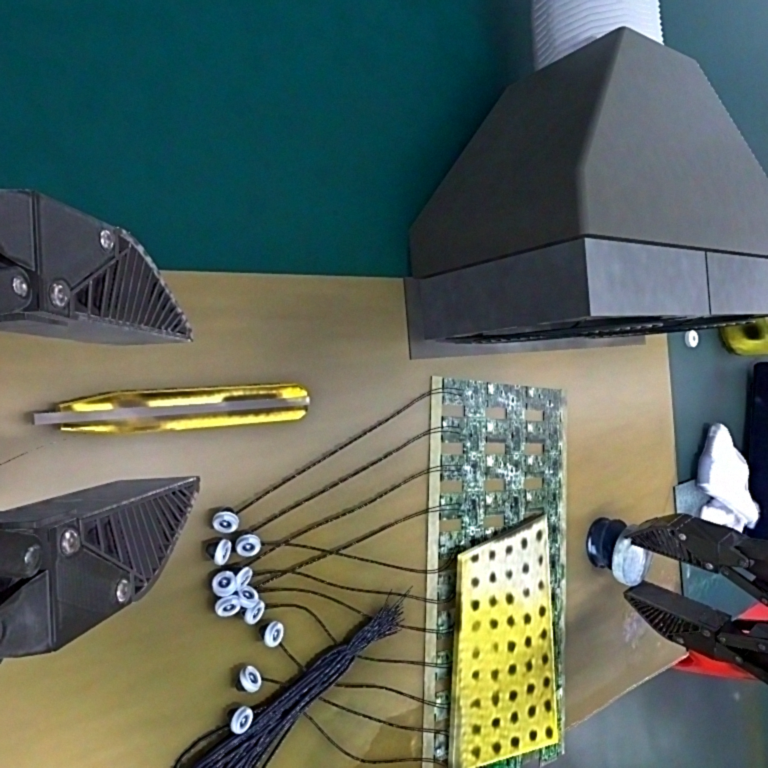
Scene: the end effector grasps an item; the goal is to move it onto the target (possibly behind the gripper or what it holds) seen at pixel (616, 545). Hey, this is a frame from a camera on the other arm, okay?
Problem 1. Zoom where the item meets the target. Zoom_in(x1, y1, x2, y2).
zoom_in(550, 490, 680, 620)
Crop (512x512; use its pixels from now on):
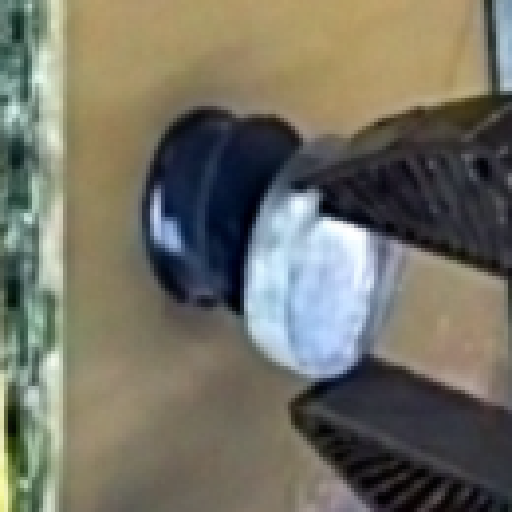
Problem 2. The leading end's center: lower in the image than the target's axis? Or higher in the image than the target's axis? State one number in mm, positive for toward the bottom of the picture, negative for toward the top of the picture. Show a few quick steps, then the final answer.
Leading end at x=308, y=248, target at x=263, y=217
Gap along the axis ≈ 9.1 mm
Pushed straight on, it lands at x=267, y=240
Its miss has a component of 22.6 px toward the bottom of the picture
Scale that way ≈ 5.07 px/mm
Offset = 22.6 / 5.07 = 4.5 mm
Answer: 4.5
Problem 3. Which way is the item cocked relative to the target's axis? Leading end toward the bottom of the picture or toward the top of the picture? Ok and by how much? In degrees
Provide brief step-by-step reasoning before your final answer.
Leading end at x=308, y=248
10 mm back along its center line: x=356, y=264
If it were straight, that would be at x=355, y=257
The difference has a component of 7.7 px toward the bottom of the picture
At about 5.23 px/mm, that's 7.7 / 5.23 = 1.5 mm
Its rear end leans asin(1.5 / 10) = 9° that way, so its leading end points toward the top of the picture
Answer: up, 9°
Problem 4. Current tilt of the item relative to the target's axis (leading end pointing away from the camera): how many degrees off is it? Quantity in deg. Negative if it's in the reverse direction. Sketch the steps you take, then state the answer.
Leading end at x=308, y=248
10 mm back along its center line: x=356, y=264
If it were straight, that would be at x=355, y=257
The difference has a component of 2.0 px further from the camera
At about 2.79 px/mm, that's 2.0 / 2.79 = 0.7 mm
Its rear end leans asin(0.7 / 10) = 4° that way, so its leading end points nearer to the camera
Answer: -4
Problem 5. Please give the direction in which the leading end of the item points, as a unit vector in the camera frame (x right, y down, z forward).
[-0.63, -0.12, 0.76]
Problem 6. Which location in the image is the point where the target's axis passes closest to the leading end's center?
x=305, y=224
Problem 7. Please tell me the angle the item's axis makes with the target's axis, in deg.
9°
